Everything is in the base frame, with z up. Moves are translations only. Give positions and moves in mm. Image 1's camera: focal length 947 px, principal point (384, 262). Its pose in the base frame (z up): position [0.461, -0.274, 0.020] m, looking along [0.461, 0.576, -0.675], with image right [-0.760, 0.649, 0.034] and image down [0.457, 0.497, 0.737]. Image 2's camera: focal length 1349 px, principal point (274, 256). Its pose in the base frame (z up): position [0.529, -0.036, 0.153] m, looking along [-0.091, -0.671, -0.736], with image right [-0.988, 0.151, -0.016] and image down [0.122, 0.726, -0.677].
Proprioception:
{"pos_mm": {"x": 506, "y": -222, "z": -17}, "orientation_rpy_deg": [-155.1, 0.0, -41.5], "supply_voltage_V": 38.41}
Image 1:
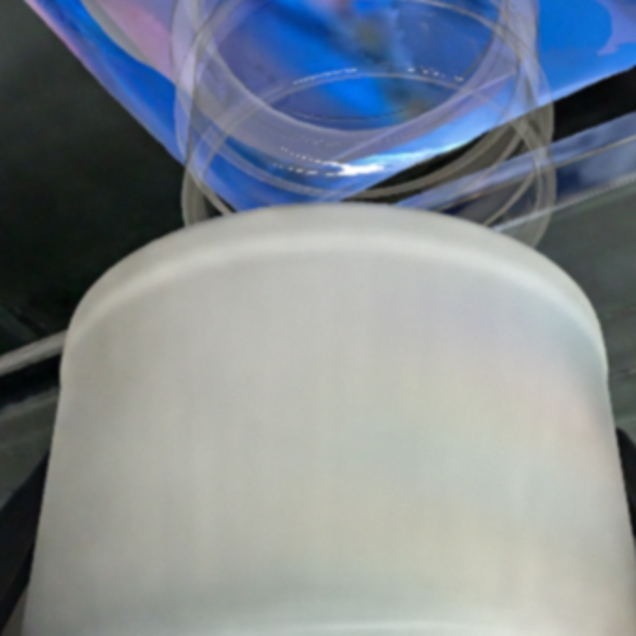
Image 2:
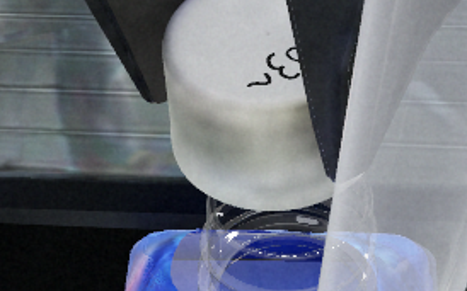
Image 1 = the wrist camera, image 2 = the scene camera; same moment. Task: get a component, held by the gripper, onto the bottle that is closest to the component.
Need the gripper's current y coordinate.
-222 mm

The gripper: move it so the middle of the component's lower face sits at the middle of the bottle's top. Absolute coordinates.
{"x": 504, "y": -220, "z": -34}
